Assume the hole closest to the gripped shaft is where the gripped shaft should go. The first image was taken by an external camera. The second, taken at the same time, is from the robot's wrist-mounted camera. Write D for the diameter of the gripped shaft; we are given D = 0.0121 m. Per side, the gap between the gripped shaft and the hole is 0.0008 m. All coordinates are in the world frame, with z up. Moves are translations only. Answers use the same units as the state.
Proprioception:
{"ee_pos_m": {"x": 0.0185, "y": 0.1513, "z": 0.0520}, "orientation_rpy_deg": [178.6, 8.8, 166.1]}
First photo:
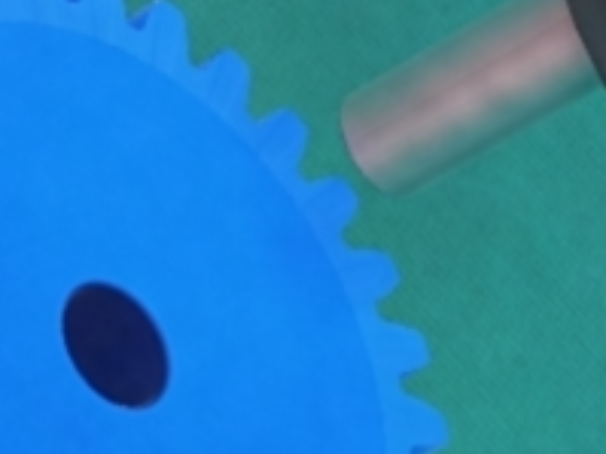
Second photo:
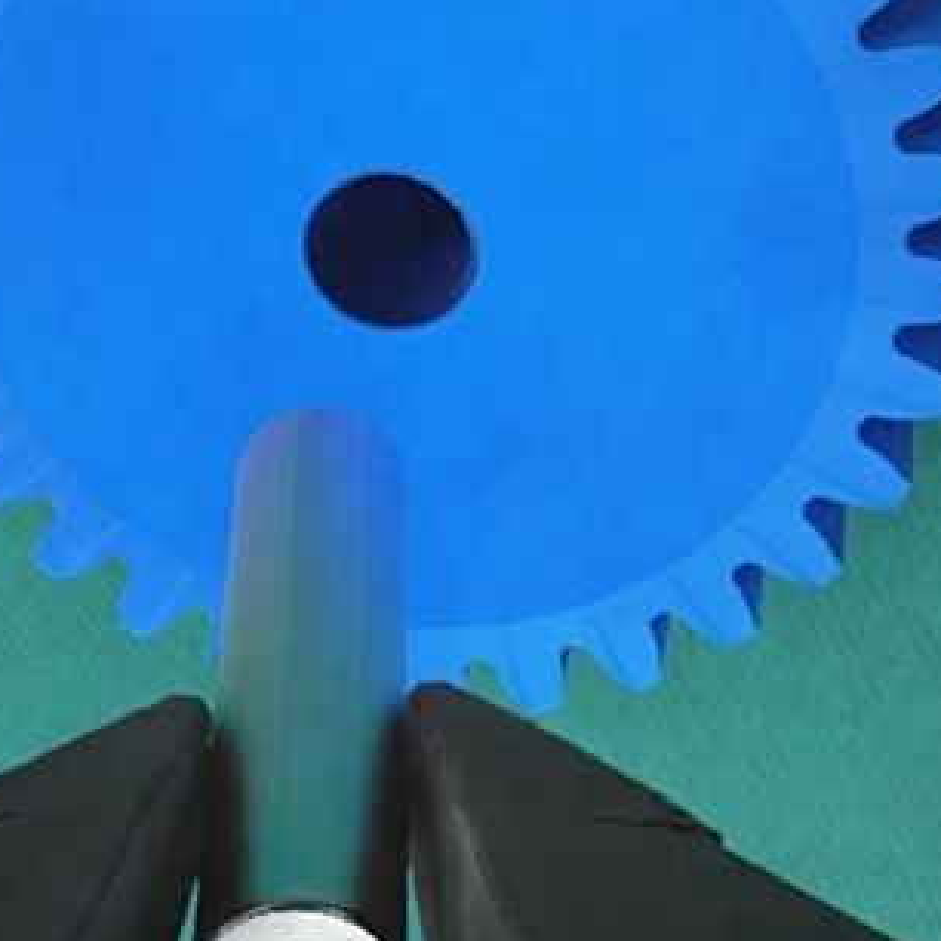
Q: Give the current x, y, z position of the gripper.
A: {"x": 0.0185, "y": 0.1513, "z": 0.0520}

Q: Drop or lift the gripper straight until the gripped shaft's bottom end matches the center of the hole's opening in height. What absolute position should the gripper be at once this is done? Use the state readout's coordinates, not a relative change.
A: {"x": 0.0185, "y": 0.1513, "z": 0.0101}
